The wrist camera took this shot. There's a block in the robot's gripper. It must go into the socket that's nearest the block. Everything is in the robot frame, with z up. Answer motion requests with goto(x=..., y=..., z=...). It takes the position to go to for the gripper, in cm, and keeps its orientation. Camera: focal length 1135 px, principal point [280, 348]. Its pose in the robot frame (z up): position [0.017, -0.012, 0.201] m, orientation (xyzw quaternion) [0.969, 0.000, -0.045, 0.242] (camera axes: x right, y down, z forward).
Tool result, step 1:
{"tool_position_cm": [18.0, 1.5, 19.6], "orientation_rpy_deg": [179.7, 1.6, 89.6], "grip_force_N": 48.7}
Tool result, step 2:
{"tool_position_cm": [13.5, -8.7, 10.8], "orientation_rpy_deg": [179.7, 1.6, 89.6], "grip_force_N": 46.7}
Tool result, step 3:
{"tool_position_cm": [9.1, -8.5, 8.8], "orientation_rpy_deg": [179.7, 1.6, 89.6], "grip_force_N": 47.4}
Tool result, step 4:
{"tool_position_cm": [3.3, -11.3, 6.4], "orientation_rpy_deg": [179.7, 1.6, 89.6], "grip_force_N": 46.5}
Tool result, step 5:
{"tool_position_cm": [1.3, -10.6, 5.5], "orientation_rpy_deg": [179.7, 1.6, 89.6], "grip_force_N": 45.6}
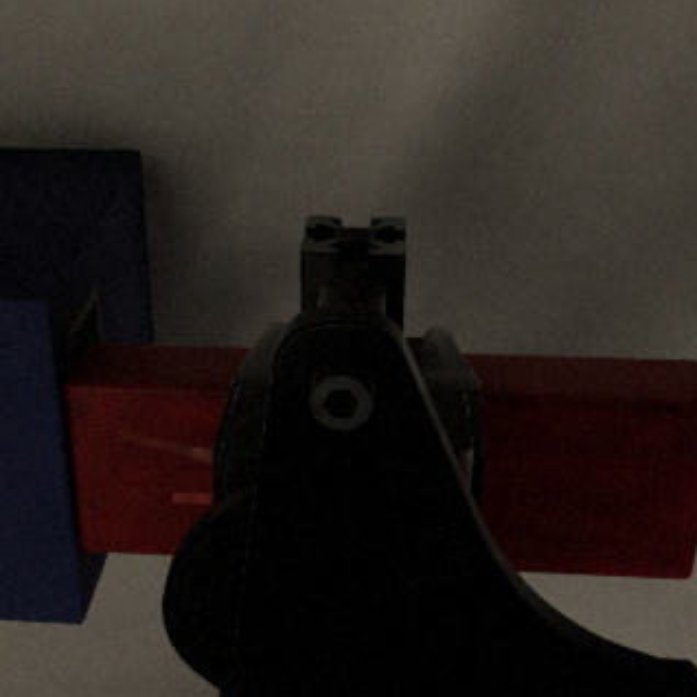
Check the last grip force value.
45.6 N
